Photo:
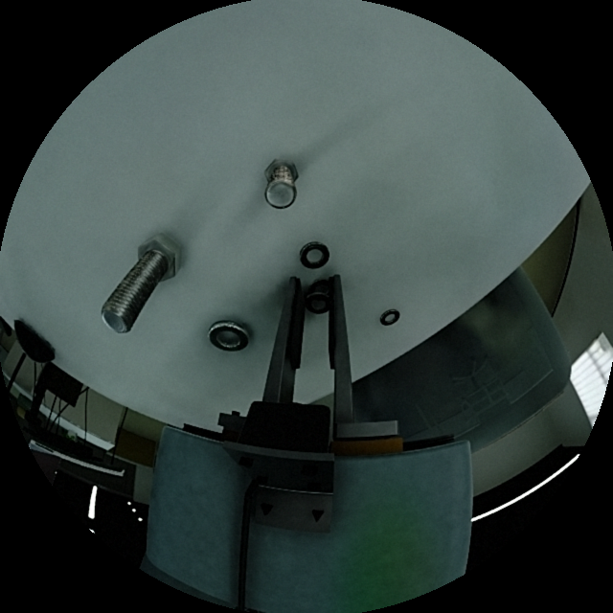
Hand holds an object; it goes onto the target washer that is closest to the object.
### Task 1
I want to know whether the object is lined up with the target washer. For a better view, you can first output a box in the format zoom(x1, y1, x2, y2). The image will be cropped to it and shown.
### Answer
zoom(280, 240, 380, 340)
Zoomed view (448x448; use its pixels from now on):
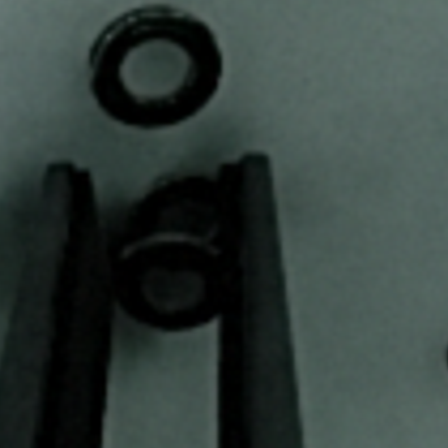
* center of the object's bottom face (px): (172, 279)
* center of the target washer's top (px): (187, 225)
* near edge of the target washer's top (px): (177, 177)
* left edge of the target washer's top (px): (129, 239)
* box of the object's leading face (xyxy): [113, 232, 232, 323]
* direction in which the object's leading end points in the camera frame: [0.09, -0.66, 0.74]
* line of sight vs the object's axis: 41°
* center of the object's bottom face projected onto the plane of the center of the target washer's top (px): (168, 262)
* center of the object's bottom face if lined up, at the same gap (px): (192, 242)
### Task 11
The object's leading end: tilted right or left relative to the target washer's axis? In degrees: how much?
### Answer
right, 11°
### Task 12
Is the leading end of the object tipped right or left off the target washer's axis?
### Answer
right
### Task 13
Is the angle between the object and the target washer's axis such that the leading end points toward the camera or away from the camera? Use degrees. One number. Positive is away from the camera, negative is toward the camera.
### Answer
3
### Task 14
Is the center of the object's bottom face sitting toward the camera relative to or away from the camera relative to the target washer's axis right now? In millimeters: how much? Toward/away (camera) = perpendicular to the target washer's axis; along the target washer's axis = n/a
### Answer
away, 6.8 mm
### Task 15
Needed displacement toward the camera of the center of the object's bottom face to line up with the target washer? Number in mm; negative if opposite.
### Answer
6.8
